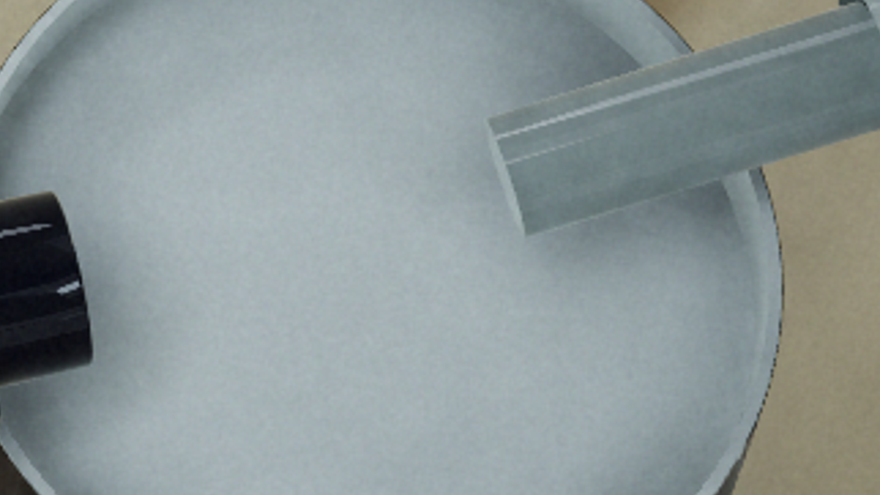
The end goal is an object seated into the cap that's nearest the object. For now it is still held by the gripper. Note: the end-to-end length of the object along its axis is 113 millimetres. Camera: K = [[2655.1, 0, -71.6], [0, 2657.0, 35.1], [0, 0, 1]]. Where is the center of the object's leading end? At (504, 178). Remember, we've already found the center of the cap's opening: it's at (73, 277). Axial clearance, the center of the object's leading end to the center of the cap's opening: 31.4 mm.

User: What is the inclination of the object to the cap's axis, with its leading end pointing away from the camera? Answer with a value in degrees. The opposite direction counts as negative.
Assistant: 11
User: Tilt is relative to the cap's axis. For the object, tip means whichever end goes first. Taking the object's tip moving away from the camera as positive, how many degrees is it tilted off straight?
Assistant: 11°
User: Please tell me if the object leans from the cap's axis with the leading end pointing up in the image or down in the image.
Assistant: Down
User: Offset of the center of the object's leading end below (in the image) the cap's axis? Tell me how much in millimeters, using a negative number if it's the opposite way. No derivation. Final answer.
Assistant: 0
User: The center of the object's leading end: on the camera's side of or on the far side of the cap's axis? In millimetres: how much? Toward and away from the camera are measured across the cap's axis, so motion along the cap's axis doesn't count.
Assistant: Camera's side, 2 mm
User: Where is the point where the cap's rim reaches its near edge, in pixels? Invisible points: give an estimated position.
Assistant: (80, 275)
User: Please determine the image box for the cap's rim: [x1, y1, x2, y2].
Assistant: [56, 205, 90, 349]
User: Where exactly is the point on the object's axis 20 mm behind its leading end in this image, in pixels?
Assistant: (780, 92)
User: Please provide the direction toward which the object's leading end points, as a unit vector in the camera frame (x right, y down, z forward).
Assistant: [-0.95, 0.31, 0.11]
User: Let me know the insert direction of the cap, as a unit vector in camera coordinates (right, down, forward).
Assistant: [-0.98, 0.21, -0.06]
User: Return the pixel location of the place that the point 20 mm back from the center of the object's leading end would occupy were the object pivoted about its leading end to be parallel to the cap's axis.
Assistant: (773, 119)
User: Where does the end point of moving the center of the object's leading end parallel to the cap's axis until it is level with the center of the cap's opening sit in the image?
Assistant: (74, 272)
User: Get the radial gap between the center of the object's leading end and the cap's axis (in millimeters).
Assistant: 2 mm
